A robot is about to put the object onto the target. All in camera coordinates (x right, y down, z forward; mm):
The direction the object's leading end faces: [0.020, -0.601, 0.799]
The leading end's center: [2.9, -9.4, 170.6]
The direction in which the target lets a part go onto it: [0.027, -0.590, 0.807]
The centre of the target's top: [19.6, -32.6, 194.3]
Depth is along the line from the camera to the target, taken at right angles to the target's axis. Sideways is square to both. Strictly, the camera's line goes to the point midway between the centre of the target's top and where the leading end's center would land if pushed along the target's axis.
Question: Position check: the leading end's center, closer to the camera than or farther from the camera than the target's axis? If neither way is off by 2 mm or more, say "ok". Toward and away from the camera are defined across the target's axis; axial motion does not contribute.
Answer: farther
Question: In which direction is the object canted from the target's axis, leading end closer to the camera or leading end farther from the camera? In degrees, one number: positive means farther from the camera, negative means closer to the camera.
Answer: -1
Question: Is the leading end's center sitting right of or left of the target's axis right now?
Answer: left
